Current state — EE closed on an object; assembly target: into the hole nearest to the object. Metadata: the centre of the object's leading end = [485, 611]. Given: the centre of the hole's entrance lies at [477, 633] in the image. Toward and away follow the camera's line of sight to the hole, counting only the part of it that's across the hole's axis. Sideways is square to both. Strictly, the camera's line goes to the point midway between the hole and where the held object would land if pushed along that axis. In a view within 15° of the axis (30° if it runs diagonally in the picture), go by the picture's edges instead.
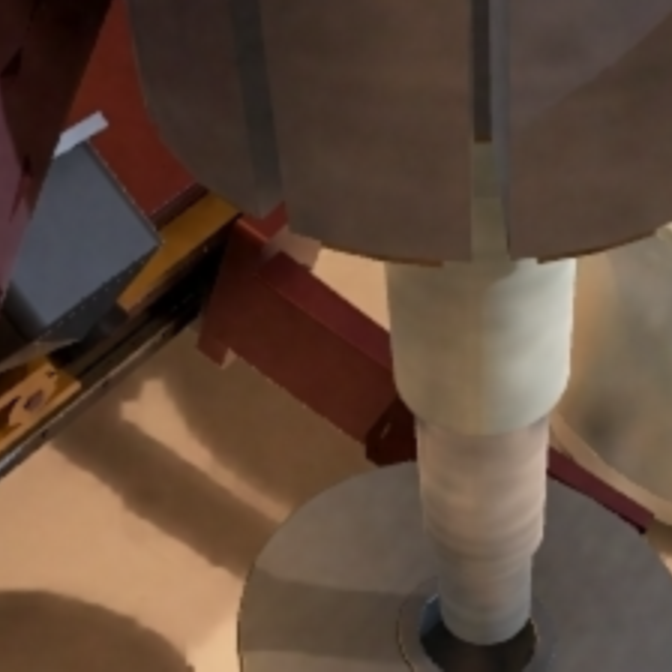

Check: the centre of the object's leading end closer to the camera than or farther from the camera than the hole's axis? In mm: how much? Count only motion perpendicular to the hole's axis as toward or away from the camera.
closer, 0.1 mm
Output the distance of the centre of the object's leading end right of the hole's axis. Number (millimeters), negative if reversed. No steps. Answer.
-0.3
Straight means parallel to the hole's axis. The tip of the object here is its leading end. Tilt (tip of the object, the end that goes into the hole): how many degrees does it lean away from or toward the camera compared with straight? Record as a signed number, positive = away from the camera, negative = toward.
5°
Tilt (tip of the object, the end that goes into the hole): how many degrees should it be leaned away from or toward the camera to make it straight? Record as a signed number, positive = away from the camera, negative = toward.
-5°
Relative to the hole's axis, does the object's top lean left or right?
left
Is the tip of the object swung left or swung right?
It's swung right.
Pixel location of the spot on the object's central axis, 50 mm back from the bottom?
[480, 330]
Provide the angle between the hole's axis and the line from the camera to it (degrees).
30°
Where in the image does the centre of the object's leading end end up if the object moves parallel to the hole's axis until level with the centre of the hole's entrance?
[475, 633]
